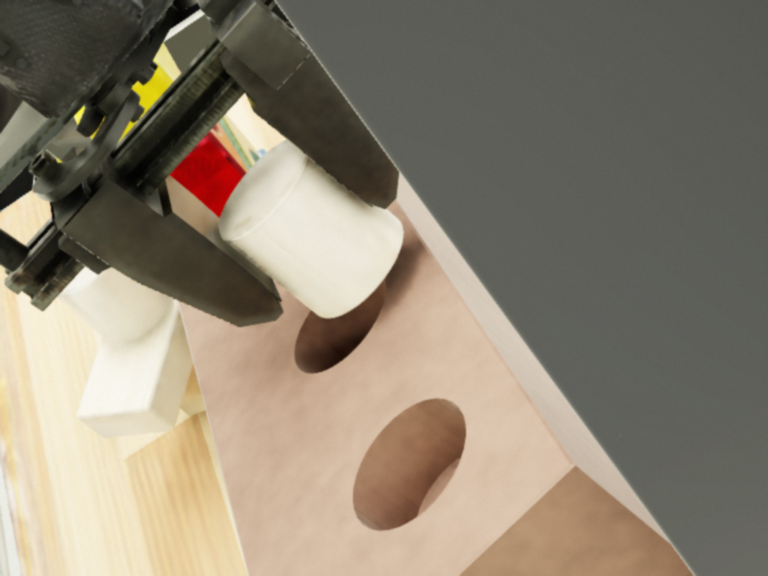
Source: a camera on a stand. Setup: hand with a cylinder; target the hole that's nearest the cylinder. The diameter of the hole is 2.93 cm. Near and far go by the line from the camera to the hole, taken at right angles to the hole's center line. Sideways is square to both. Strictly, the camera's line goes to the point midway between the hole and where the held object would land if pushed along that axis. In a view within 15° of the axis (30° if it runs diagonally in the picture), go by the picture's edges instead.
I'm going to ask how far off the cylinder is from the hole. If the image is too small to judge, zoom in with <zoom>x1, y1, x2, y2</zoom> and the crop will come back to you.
<zoom>240, 100, 580, 440</zoom>
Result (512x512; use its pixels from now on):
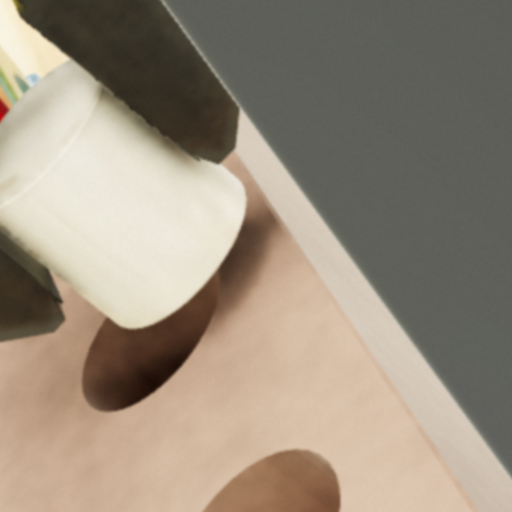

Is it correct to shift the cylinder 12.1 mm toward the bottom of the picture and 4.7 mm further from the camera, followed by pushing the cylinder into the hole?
No. Swing the cylinder's tail end 2.2° nearer to the camera, pivoting on its leading end. Then make that move, and guide it straight in.

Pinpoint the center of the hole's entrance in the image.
(149, 331)

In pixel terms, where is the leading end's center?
(179, 252)

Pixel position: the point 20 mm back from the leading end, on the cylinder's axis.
(84, 173)

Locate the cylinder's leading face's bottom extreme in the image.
(119, 325)

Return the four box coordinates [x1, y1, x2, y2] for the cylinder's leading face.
[112, 177, 247, 330]

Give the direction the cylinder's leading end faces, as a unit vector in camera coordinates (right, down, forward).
[0.69, 0.57, 0.45]

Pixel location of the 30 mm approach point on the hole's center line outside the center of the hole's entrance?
(9, 218)

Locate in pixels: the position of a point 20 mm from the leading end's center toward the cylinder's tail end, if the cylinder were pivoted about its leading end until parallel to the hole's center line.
(85, 174)

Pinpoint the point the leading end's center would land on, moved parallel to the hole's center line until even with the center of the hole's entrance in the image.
(210, 279)
